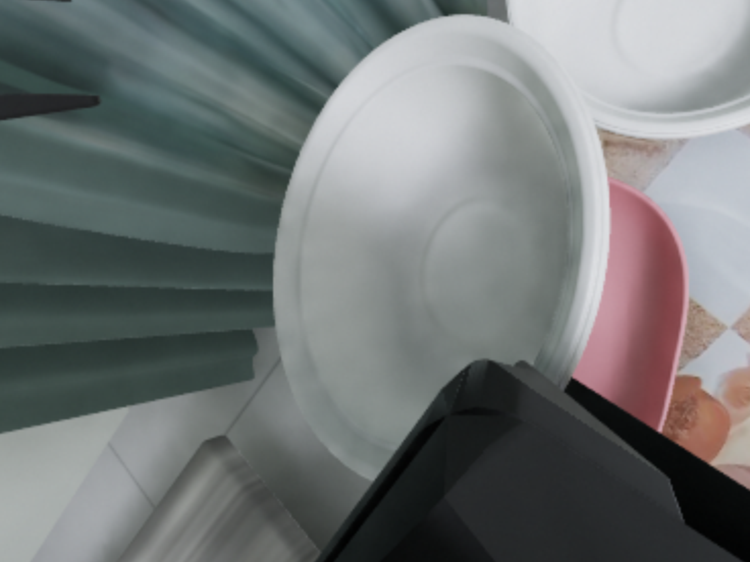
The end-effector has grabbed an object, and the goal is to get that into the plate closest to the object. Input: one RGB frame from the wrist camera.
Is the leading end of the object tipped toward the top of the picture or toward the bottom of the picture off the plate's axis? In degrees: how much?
Down, 5°
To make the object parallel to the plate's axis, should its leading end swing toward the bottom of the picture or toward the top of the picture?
Up
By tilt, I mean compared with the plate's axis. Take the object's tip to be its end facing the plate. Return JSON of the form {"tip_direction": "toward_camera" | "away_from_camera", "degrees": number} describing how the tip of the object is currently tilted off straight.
{"tip_direction": "toward_camera", "degrees": 21}
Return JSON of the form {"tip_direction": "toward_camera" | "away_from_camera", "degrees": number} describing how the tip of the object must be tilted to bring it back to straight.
{"tip_direction": "away_from_camera", "degrees": 21}
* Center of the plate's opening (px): (499, 329)
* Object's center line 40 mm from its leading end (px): (393, 255)
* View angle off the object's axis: 40°
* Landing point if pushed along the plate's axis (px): (495, 276)
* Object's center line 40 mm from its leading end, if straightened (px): (432, 263)
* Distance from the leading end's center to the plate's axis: 23.5 mm
